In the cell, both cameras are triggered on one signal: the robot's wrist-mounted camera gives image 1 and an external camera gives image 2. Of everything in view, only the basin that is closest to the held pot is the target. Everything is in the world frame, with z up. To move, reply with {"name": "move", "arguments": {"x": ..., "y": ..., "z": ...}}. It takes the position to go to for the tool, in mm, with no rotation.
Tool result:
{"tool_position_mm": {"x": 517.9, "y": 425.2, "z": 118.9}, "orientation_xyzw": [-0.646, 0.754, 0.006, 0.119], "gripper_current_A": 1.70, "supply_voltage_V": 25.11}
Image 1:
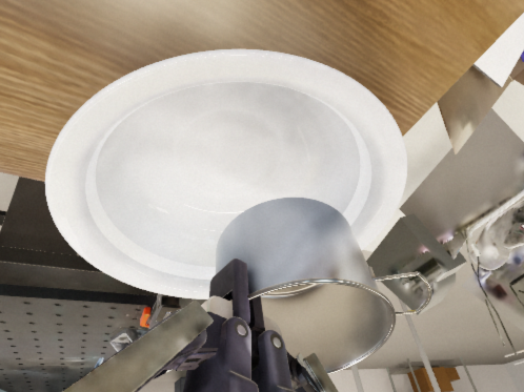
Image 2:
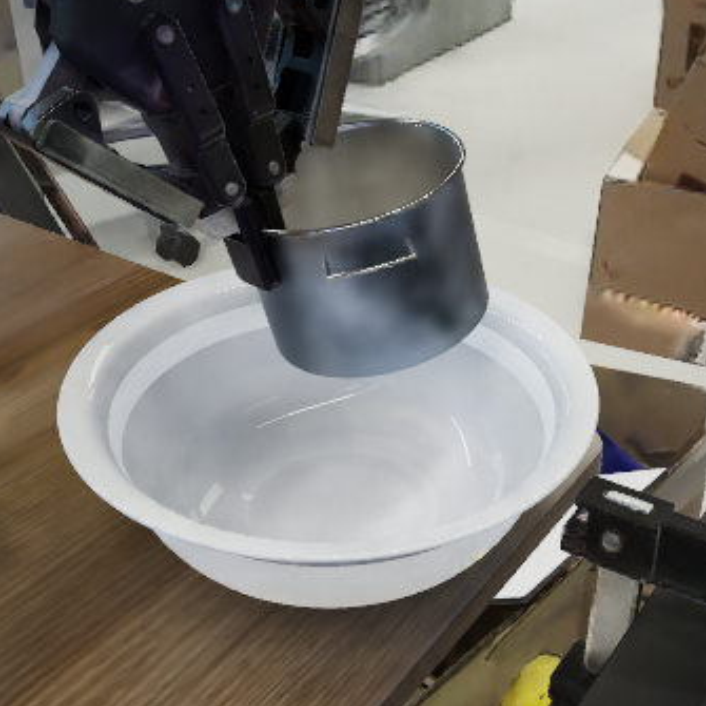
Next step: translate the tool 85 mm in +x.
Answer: {"name": "move", "arguments": {"x": 602.9, "y": 425.2, "z": 118.9}}

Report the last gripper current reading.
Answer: 1.70 A
